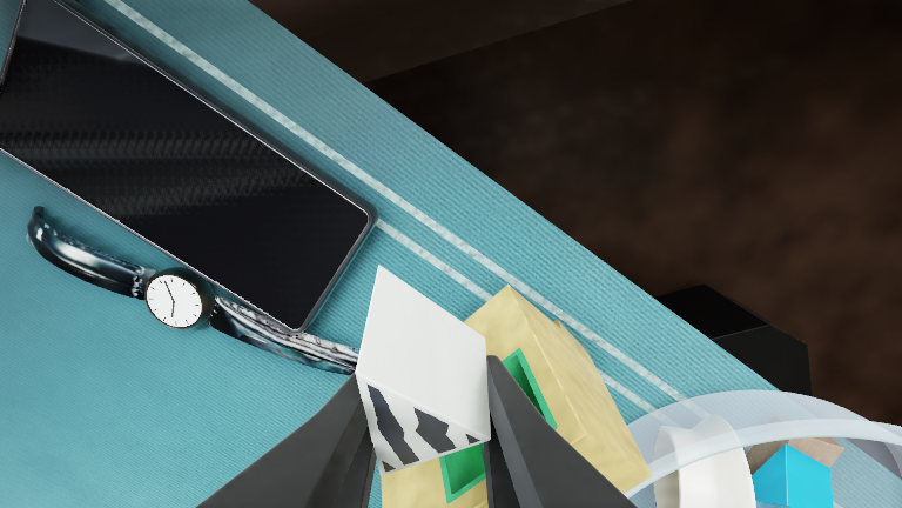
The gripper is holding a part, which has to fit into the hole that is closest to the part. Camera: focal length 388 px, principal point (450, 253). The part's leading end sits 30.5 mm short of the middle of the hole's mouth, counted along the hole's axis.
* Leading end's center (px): (434, 406)
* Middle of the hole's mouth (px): (485, 421)
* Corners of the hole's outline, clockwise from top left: (437, 416), (516, 354), (549, 427), (451, 495)
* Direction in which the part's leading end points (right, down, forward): [0.68, 0.54, 0.50]
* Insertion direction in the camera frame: [0.67, 0.55, 0.50]
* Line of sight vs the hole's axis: 44°
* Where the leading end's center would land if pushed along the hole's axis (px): (499, 439)
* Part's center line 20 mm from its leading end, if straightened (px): (381, 379)
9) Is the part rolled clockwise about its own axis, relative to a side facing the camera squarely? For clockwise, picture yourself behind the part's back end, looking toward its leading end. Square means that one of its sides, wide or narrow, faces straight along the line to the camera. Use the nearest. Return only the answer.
No
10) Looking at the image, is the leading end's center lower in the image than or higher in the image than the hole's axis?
Lower
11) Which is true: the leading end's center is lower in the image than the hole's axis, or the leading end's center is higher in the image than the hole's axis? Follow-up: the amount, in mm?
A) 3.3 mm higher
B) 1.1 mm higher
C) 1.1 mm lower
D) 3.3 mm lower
D
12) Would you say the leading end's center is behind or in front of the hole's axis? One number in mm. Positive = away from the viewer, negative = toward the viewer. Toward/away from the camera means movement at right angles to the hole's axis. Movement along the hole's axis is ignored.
-8.4
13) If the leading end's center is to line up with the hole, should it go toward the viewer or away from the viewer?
Away
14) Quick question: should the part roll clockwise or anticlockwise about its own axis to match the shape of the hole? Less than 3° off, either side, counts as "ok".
Anticlockwise
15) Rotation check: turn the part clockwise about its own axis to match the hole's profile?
No
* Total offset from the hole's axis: 9.0 mm
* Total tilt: 0°
